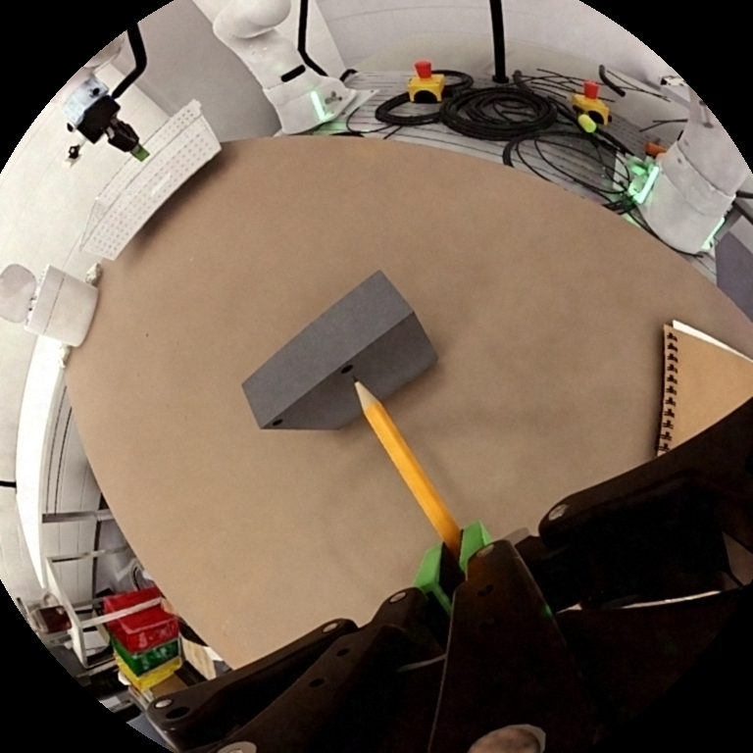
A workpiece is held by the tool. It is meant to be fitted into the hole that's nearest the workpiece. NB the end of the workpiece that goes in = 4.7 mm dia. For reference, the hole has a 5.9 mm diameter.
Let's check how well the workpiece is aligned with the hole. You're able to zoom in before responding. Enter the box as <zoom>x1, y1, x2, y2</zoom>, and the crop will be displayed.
<zoom>300, 330, 400, 430</zoom>
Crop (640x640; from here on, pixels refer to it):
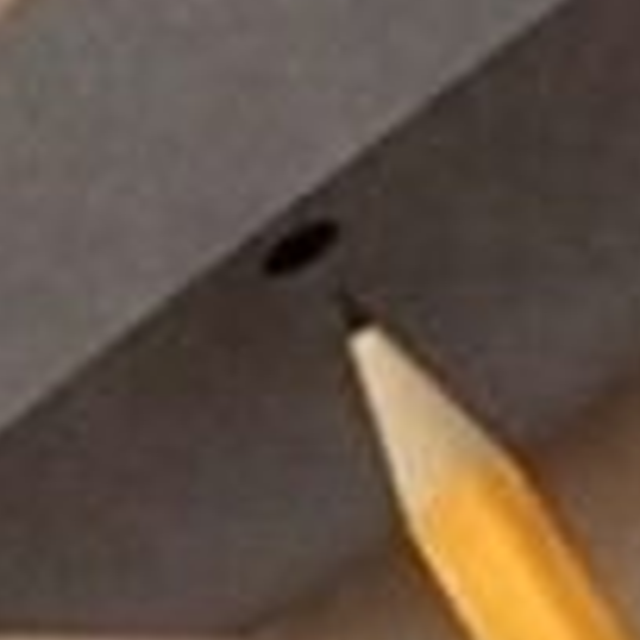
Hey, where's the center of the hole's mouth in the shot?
x=302, y=247
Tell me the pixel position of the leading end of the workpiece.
x=334, y=285
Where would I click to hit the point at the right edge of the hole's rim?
x=340, y=224
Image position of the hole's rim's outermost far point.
x=311, y=262
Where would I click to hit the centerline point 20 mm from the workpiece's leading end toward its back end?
x=495, y=550
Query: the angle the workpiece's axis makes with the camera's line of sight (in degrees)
69 deg
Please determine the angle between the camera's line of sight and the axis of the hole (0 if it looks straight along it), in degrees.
67 deg
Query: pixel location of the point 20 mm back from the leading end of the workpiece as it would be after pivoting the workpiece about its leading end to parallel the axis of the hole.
x=497, y=549
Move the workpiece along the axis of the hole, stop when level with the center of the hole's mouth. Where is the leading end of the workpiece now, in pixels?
x=298, y=226
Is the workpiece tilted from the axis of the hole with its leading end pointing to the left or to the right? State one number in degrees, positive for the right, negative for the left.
0
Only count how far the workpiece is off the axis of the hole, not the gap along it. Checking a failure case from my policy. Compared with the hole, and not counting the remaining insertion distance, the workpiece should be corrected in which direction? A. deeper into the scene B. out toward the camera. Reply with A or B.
A
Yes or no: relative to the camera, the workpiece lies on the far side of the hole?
No
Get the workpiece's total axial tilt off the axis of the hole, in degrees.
0 deg
